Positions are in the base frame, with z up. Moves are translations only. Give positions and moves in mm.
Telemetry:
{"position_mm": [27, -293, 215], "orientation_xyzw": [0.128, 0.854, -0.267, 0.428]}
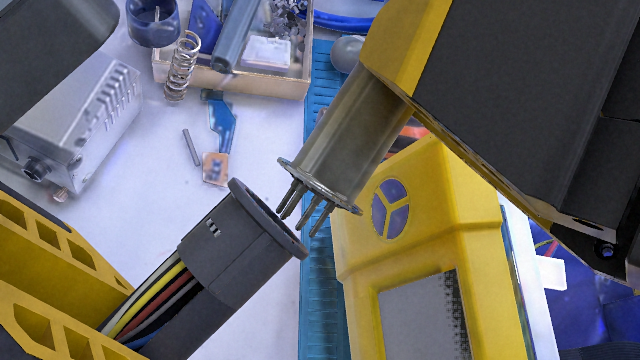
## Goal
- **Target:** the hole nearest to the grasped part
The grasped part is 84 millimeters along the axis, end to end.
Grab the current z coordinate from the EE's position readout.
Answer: 215
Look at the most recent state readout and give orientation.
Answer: [0.128, 0.854, -0.267, 0.428]
